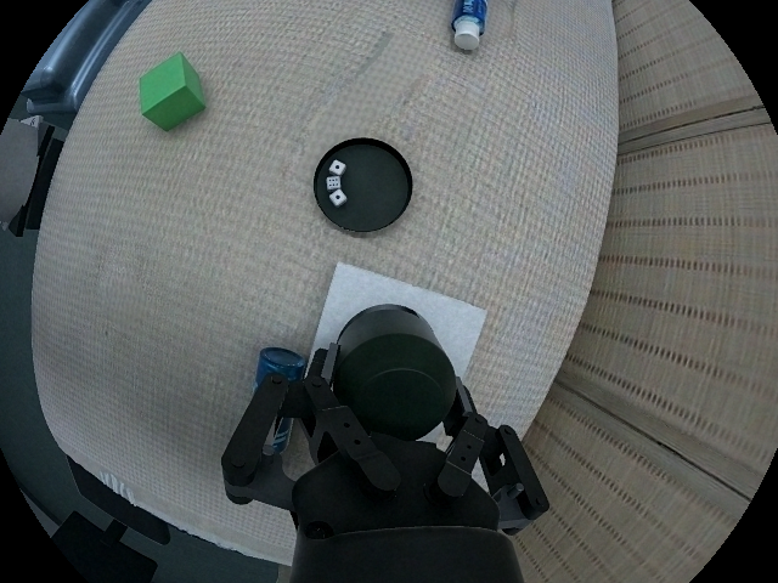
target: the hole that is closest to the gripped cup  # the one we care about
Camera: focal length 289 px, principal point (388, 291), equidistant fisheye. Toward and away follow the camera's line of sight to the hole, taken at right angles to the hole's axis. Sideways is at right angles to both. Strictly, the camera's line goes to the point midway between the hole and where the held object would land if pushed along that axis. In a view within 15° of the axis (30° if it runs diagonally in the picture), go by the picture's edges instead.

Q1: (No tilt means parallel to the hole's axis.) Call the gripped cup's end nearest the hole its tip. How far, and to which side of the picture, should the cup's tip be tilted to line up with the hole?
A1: 4° to the left
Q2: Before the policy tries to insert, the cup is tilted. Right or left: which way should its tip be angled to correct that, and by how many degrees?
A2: Left, 4 degrees
